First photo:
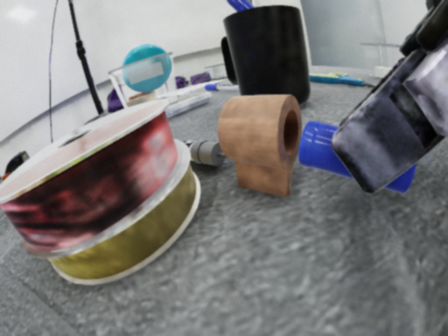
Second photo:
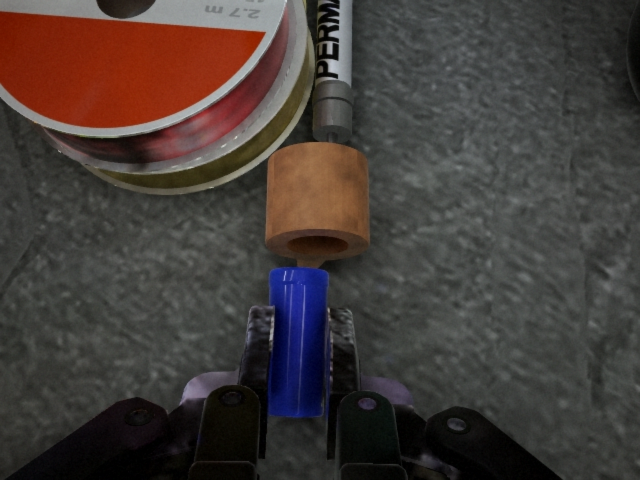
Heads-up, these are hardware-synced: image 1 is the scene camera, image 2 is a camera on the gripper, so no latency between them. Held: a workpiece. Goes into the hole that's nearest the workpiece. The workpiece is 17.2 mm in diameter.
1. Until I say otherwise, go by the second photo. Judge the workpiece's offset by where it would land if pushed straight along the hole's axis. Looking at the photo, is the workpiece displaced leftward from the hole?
Yes
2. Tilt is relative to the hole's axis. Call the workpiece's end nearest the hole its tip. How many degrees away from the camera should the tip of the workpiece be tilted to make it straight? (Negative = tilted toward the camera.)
7°
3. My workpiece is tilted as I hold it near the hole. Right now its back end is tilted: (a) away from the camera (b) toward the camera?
a
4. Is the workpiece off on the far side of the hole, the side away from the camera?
Yes
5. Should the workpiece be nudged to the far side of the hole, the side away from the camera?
No
